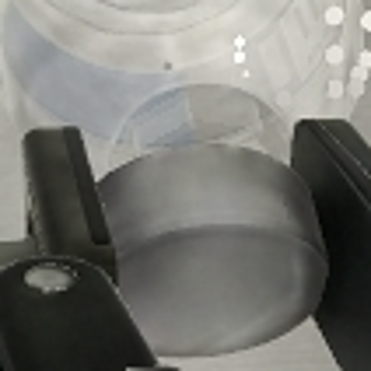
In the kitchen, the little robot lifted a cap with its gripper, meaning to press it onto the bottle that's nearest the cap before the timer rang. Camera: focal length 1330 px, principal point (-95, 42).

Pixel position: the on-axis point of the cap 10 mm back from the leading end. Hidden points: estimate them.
(202, 283)

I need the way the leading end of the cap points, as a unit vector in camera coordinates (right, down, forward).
[-0.01, -0.73, 0.69]

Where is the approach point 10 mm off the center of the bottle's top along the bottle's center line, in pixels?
(217, 241)

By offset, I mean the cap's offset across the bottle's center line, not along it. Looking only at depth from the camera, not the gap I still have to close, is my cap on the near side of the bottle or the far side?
It's on the near side.

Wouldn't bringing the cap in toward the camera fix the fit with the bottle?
No

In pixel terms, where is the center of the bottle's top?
(208, 198)

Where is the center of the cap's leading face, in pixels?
(189, 215)

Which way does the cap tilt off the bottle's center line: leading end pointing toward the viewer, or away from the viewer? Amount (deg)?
toward, 21°

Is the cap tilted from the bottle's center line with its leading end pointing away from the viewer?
no

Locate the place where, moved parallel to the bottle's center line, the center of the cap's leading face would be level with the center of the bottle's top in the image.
(181, 170)

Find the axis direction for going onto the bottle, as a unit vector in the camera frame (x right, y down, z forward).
[0.09, -0.44, 0.89]
